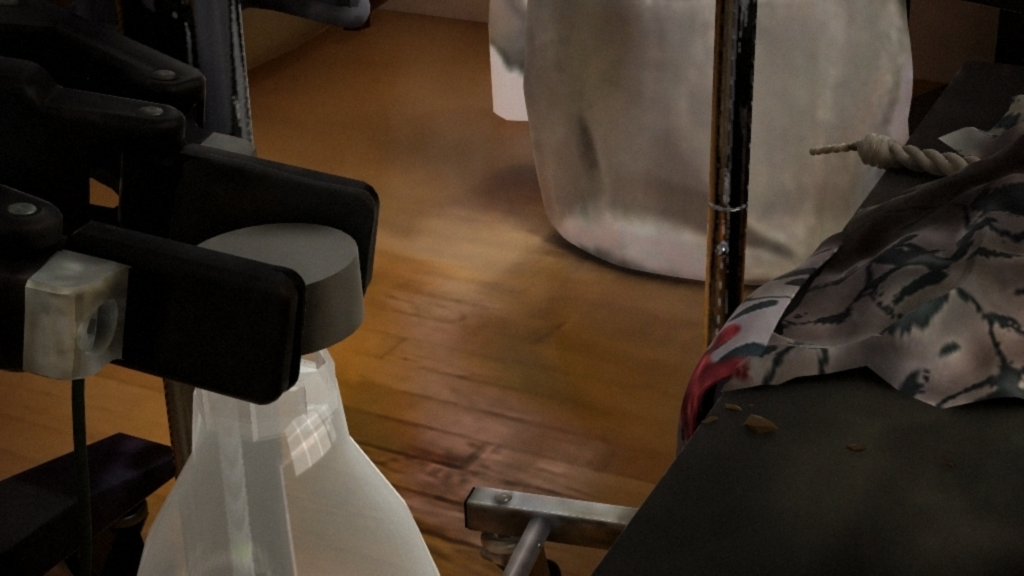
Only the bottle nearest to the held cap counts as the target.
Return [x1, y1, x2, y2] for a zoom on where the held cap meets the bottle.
[50, 160, 390, 500]
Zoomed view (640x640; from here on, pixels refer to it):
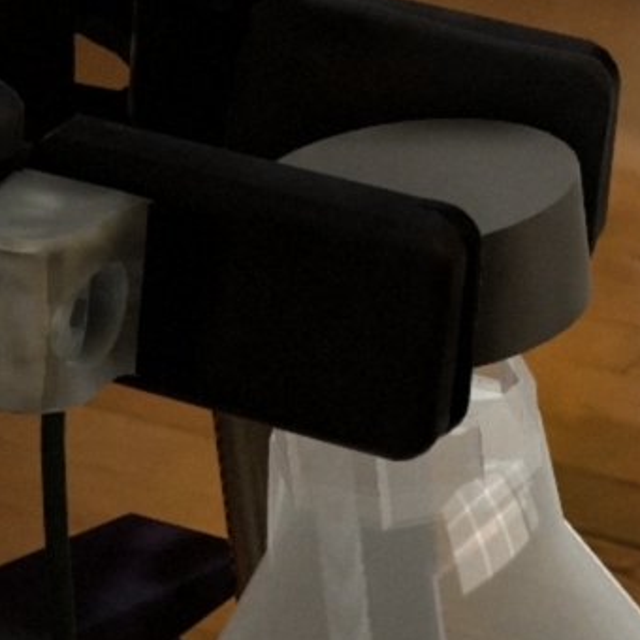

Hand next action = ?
Shift the held cap 3 mm to the left and 3 mm further from the camera. Then slide it straight on.

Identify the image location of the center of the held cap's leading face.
[428, 304]

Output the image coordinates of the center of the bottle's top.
[401, 381]

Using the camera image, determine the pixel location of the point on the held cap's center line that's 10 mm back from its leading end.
[414, 202]

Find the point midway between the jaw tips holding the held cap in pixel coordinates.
[537, 251]

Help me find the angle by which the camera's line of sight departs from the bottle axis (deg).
63°

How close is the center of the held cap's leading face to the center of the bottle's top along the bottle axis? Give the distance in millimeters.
9 mm

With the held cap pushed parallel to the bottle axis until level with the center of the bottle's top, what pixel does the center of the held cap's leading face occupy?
[436, 390]
